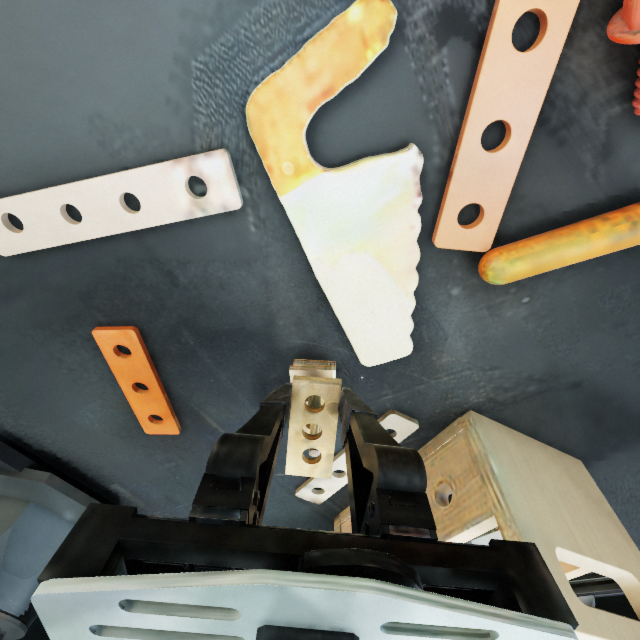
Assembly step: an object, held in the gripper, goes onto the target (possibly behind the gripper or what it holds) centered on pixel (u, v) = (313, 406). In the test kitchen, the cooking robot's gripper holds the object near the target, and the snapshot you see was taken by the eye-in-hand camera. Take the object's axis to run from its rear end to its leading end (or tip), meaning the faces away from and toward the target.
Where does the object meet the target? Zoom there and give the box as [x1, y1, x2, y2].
[230, 280, 450, 500]
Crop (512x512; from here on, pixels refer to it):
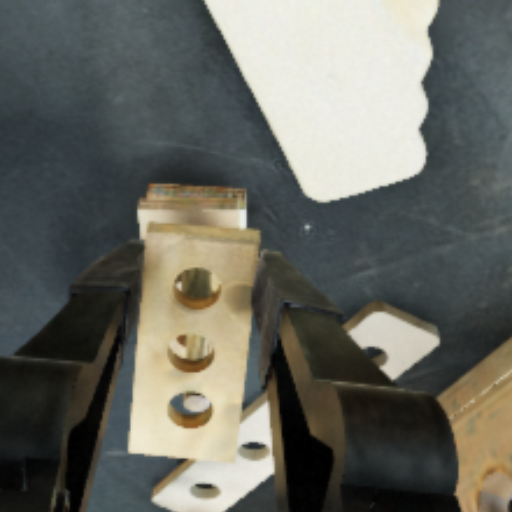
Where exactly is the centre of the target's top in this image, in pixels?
(193, 293)
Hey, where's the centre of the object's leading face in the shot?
(191, 341)
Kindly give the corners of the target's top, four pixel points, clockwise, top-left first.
(136, 210), (239, 210), (243, 364), (154, 364)
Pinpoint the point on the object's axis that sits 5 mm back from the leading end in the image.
(190, 353)
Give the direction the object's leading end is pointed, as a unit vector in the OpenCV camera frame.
[0.02, -0.34, 0.94]
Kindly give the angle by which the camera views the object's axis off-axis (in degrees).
38°
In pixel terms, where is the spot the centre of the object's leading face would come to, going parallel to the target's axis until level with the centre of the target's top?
(196, 261)
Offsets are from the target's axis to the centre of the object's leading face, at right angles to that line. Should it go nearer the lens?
No
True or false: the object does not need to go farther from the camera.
False
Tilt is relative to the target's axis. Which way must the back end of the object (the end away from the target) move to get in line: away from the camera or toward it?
Away from the camera
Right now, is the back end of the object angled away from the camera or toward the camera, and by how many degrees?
Toward the camera, 15 degrees
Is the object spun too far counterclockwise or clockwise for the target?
Clockwise
